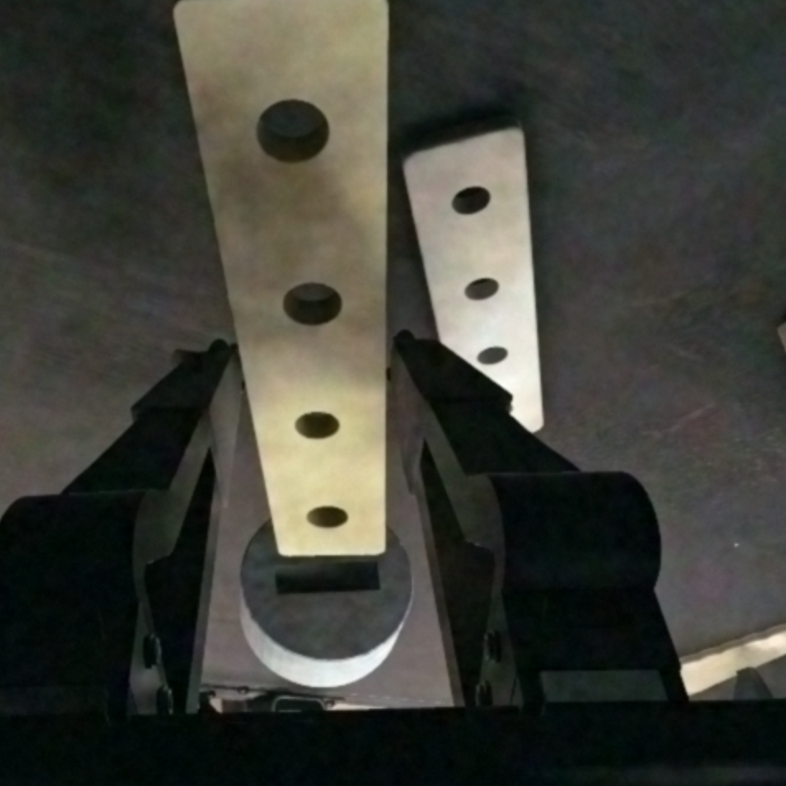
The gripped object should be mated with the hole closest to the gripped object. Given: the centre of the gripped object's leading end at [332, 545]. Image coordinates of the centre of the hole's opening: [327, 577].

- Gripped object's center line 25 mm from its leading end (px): [328, 493]
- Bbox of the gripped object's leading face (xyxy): [281, 533, 384, 557]
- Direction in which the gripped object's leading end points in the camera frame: [0.09, 0.55, 0.83]
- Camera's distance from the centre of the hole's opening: 28.2 cm
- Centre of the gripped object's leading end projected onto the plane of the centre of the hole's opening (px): [322, 590]
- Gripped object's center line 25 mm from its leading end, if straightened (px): [342, 501]

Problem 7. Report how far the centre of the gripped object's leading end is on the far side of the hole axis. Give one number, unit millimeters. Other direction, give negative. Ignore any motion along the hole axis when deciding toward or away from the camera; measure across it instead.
-4.2

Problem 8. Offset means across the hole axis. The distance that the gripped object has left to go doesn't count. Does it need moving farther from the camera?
Yes.

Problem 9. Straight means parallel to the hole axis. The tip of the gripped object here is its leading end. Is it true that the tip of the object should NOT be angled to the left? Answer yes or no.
no

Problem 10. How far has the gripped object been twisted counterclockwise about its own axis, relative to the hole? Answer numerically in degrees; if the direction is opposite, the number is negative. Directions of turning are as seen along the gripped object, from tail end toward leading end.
-4.3

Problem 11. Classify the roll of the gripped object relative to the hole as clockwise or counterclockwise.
Clockwise

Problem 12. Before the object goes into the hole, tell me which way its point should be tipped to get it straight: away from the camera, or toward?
Away

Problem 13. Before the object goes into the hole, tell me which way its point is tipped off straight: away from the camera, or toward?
Toward
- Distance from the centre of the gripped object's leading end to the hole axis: 4.2 mm
